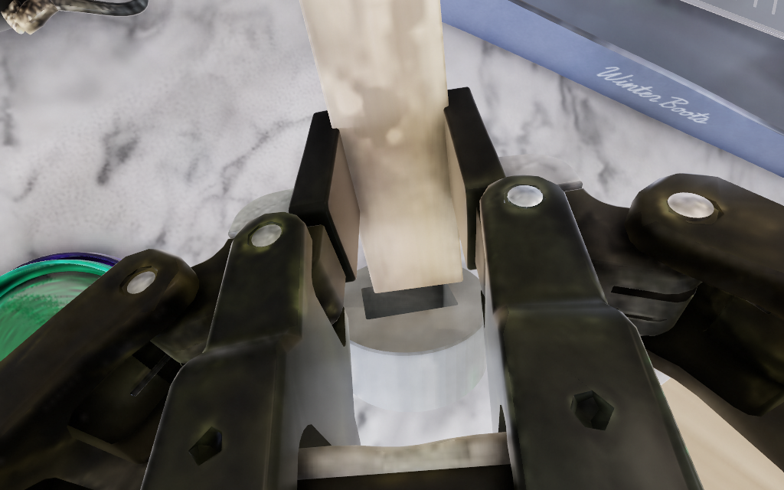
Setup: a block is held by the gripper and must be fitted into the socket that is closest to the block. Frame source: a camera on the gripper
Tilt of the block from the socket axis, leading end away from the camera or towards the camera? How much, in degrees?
6.8° away
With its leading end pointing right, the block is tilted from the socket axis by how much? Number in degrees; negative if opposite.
5.3
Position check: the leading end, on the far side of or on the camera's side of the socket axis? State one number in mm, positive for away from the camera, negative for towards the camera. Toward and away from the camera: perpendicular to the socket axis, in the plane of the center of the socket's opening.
1.8
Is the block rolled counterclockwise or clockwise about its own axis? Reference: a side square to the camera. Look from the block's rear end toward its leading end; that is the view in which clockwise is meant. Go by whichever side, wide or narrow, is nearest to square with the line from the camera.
Clockwise
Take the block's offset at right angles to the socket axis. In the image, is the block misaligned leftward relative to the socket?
No
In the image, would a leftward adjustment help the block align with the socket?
Yes
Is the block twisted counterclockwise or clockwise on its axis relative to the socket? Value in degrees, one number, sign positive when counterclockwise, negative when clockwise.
-9.5
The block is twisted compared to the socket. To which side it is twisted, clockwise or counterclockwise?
Clockwise
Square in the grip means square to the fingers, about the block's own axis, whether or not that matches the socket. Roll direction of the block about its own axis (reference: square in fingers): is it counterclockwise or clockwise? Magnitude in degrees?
1.0° counterclockwise
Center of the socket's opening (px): (407, 296)
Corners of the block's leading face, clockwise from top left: (375, 263), (455, 252), (463, 282), (374, 294)
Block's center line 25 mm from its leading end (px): (404, 197)
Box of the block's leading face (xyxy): [374, 252, 463, 294]
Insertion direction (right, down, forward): [0.07, 0.89, 0.46]
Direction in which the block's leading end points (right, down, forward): [0.17, 0.82, 0.55]
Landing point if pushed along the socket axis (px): (417, 292)
